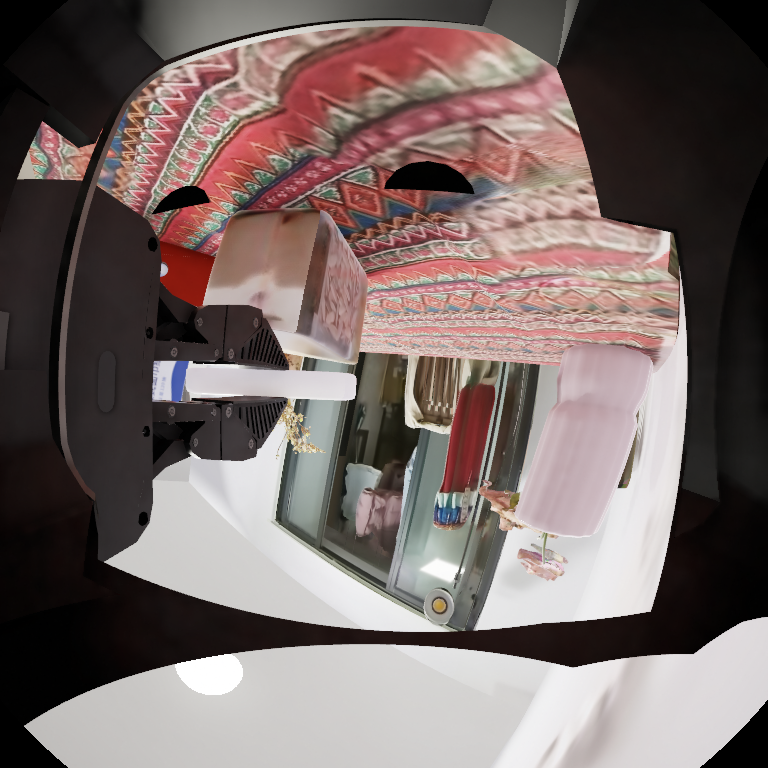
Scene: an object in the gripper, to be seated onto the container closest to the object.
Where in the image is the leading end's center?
(276, 374)

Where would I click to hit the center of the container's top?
(286, 344)

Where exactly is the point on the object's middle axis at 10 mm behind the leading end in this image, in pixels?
(276, 385)

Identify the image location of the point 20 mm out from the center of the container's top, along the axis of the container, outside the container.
(282, 365)

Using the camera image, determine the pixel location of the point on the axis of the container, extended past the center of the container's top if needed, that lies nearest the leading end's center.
(280, 375)

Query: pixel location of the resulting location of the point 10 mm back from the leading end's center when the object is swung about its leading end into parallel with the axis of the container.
(274, 385)

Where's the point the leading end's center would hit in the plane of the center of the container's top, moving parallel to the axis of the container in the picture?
(284, 340)

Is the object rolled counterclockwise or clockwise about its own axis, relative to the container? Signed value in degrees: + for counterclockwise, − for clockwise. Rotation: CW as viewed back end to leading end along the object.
-17

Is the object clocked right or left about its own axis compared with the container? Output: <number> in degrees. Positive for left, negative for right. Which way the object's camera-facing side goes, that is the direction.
-17

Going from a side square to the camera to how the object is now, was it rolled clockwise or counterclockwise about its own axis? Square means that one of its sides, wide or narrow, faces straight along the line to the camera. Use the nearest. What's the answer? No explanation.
counterclockwise

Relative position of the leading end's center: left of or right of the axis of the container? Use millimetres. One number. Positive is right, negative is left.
-3

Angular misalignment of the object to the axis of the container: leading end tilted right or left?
left

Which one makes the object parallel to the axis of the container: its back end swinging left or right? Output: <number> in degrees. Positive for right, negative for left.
-10

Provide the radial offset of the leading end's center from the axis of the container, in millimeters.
23
